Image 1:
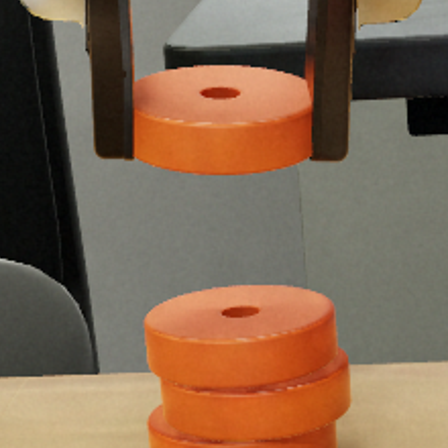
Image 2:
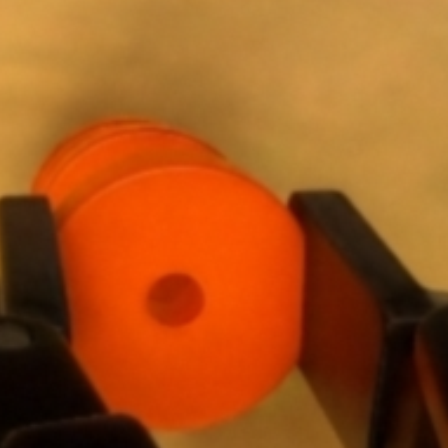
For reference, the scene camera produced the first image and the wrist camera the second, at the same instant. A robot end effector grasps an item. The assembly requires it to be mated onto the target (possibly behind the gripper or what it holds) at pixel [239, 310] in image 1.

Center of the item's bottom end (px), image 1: x=222, y=145
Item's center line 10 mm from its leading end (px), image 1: x=221, y=93
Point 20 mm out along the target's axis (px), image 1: x=230, y=209
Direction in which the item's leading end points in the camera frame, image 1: [-0.03, 0.88, 0.47]
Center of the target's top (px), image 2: x=147, y=240
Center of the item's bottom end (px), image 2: x=165, y=278
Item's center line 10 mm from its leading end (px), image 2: x=177, y=301
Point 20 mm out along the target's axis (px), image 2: x=159, y=264
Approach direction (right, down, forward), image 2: [0.06, -0.13, 0.99]
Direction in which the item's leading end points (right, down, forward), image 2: [0.00, -0.24, 0.97]
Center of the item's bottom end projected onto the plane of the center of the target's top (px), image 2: x=144, y=238
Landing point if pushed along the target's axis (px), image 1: x=237, y=310

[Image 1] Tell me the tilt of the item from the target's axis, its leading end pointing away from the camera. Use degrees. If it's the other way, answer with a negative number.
6.3

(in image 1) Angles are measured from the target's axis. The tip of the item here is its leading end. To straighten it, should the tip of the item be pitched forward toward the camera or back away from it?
The tip should be pitched forward toward the camera.

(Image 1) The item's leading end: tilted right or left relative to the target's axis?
Left

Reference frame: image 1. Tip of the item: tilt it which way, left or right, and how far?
3.7° to the right

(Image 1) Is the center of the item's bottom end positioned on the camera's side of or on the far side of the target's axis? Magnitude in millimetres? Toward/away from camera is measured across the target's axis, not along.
0.4 mm to the far side
